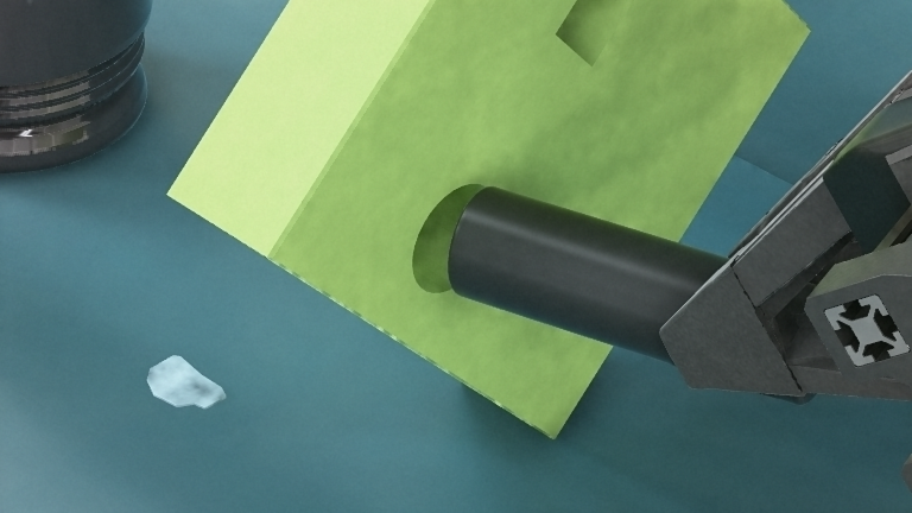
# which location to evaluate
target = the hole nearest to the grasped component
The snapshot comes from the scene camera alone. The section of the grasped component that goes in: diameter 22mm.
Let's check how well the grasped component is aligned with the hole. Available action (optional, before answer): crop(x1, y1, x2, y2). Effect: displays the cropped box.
crop(350, 90, 710, 450)
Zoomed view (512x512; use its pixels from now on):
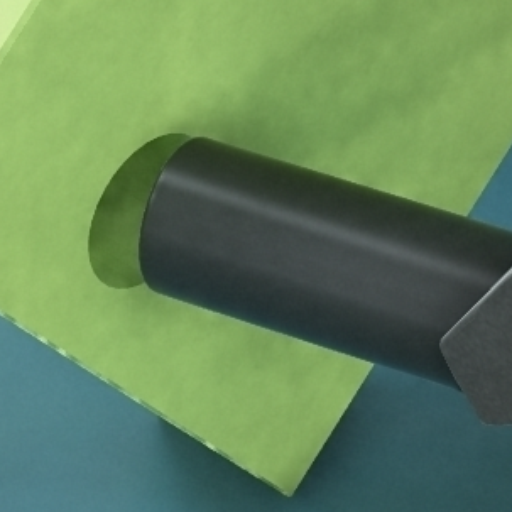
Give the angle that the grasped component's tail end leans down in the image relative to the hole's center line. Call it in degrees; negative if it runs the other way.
-12
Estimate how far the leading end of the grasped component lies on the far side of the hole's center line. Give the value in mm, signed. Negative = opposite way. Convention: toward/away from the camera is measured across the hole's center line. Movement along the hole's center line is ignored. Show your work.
Leading end at (176, 213), hole at (149, 211)
Gap along the axis ≈ 5.3 mm
Pushed straight in, it lands at (148, 197)
Its miss has a component of 8.0 px toward the camera
Scale that way ≈ 4.24 px/mm
Offset = 8.0 / 4.24 = 1.9 mm
So: -1.9
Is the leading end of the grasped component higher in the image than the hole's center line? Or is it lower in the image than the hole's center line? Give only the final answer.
higher
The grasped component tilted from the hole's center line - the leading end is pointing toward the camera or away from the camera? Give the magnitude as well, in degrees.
toward, 10°
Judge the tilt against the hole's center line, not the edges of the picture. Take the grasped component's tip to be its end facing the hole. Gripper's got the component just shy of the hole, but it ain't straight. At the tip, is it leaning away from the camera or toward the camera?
Toward
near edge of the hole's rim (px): (106, 185)
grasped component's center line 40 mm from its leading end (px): (443, 297)
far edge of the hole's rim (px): (191, 235)
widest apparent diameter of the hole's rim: 170 px
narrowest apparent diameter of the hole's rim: 98 px
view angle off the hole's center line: 55°
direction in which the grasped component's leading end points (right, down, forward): [-0.87, -0.28, 0.41]
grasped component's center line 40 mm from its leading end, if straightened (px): (396, 342)
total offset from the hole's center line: 2.5 mm
